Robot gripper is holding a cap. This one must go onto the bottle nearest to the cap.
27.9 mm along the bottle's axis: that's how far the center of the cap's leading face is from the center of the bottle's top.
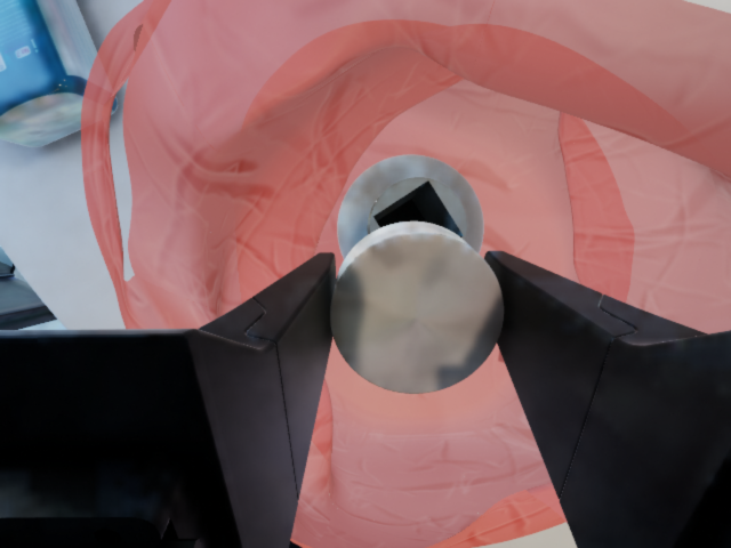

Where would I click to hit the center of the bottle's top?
(418, 226)
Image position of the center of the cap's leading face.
(410, 297)
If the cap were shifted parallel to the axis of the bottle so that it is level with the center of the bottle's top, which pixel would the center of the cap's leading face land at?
(402, 286)
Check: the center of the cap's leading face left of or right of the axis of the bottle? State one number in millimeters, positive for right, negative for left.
-4.9
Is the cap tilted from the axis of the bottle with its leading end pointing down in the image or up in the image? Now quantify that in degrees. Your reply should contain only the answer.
12.2 degrees up
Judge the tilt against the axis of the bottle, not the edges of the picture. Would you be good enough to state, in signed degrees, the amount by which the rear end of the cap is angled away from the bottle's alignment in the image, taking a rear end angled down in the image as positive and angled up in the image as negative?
+12.2°
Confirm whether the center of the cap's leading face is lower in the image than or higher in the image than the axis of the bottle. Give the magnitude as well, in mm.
19.3 mm lower
